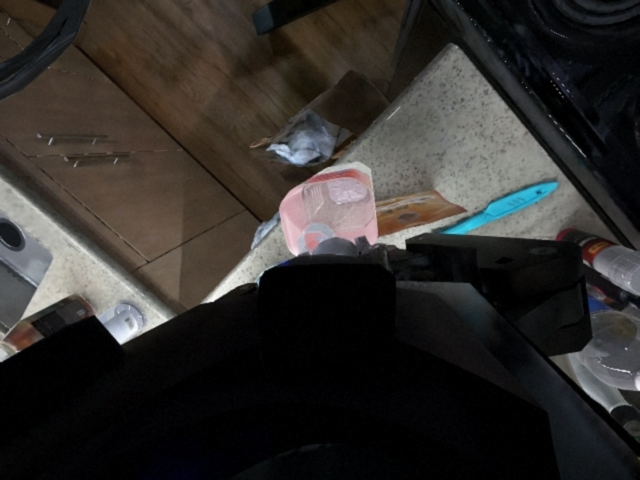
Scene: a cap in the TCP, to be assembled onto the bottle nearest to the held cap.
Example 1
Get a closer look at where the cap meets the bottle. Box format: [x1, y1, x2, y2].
[260, 180, 420, 340]
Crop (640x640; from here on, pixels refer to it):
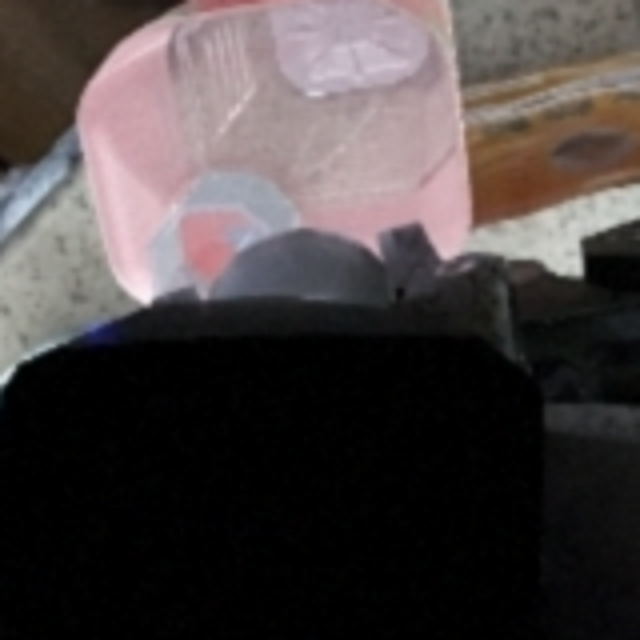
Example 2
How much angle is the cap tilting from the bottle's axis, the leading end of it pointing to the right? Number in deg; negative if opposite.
-8
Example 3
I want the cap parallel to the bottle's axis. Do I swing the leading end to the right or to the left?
right
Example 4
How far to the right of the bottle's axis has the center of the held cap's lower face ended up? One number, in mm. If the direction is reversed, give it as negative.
17
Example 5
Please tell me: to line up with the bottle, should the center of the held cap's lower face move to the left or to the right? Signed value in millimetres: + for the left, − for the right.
17
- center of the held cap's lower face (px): x=303, y=321
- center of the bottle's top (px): x=217, y=271
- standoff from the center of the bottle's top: 17 mm
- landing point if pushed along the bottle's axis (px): x=314, y=282
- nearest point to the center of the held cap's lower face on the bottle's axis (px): x=198, y=308
